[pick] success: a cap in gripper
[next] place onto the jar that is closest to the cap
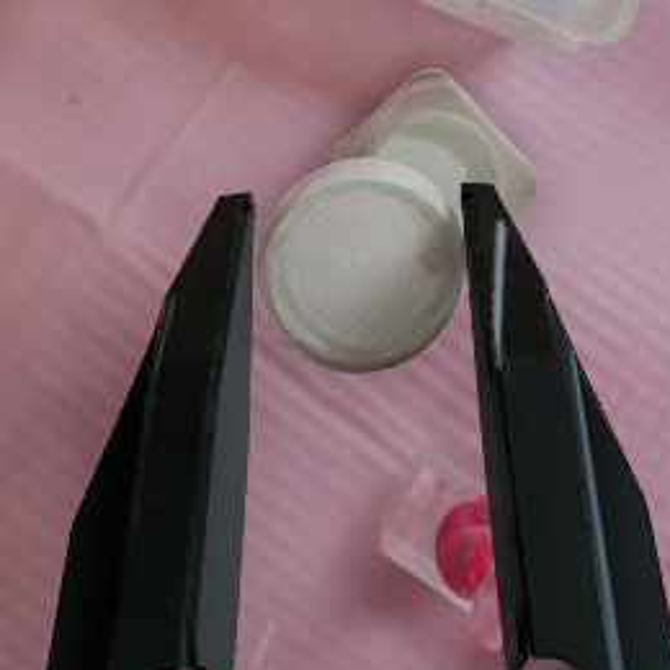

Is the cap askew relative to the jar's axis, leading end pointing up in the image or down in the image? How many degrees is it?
up, 10°
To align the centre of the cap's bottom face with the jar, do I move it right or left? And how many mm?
right, 11.7 mm
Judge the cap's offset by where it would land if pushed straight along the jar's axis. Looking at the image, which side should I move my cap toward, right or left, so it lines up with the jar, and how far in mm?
Right, 11.7 mm
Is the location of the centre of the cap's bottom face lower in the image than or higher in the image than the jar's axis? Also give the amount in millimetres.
lower, 6.1 mm
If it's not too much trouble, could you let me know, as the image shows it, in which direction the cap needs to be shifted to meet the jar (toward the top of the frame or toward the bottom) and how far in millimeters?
Toward the top of the frame, 6.1 mm
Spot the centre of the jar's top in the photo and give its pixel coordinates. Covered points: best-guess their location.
[430, 187]
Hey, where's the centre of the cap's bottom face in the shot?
[362, 254]
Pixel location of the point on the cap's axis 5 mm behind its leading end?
[362, 271]
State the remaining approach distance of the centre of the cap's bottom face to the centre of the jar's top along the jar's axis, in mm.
Unclear when looking along the axis: roughly 6 to 23 mm. A side view would help.
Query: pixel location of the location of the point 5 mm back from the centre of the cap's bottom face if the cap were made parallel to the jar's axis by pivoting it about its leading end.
[362, 265]
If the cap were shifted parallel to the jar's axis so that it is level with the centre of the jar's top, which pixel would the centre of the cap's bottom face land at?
[364, 224]
